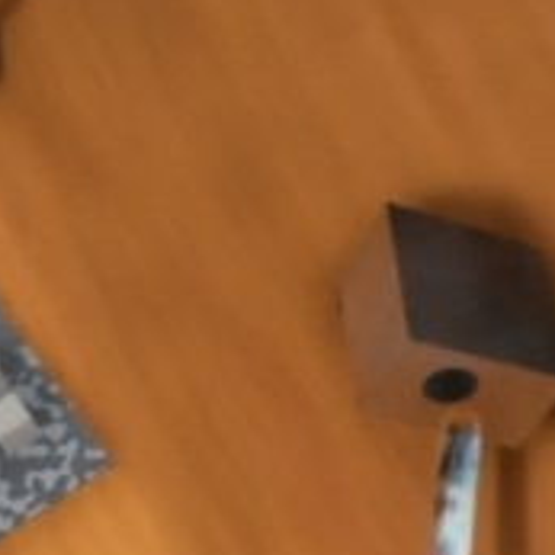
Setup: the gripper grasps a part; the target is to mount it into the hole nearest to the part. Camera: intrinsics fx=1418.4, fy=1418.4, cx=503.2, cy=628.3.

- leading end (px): (461, 416)
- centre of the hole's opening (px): (450, 385)
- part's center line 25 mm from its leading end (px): (456, 544)
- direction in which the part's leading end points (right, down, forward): [0.02, -0.89, 0.45]
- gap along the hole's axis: 18.1 mm
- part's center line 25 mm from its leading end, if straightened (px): (483, 538)
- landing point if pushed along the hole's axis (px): (446, 335)
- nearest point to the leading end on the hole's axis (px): (464, 464)

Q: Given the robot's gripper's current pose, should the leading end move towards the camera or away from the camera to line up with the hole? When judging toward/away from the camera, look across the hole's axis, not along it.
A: away

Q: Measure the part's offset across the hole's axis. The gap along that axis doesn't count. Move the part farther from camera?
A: Yes

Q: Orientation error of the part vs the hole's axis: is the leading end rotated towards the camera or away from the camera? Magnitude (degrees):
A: towards, 2°

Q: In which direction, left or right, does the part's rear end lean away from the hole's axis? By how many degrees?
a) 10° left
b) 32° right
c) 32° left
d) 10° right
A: a
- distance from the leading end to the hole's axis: 13.7 mm
